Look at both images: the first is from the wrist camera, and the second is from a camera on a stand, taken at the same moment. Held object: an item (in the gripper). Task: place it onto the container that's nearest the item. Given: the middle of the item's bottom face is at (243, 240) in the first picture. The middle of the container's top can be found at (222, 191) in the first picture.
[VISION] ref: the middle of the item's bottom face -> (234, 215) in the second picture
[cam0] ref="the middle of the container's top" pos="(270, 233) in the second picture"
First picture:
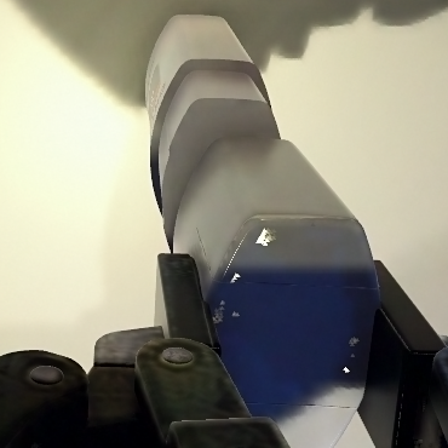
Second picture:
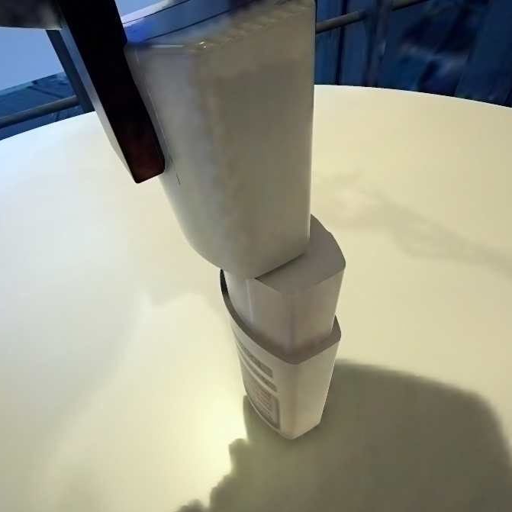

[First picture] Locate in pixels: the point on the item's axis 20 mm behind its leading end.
(261, 281)
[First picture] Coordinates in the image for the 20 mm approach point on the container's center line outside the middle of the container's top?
(232, 227)
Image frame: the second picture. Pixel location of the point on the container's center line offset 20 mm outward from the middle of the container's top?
(266, 160)
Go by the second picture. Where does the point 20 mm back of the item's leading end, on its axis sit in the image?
(219, 146)
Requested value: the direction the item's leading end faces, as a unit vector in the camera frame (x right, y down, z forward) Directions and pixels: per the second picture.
[0.22, 0.65, 0.73]
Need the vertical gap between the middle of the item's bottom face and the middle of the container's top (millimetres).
1.9 mm
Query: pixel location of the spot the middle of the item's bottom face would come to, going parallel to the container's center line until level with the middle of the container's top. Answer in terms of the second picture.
(234, 221)
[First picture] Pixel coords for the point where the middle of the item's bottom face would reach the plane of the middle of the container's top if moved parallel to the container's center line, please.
(242, 236)
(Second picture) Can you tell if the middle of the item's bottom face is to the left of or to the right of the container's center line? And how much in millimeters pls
left, 9.0 mm
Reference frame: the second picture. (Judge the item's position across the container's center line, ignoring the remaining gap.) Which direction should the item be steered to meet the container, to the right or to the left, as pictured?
It should be steered to the right.
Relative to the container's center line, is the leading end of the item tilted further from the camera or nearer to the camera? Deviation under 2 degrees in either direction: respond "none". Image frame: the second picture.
none
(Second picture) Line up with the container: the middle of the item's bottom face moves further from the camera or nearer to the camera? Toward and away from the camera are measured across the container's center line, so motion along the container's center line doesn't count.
nearer
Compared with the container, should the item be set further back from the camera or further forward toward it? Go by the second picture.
Further forward
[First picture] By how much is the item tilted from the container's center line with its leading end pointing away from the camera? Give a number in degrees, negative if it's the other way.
-1
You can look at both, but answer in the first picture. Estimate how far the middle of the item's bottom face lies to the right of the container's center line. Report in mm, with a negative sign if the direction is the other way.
1.4
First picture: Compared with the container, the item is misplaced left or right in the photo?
Right
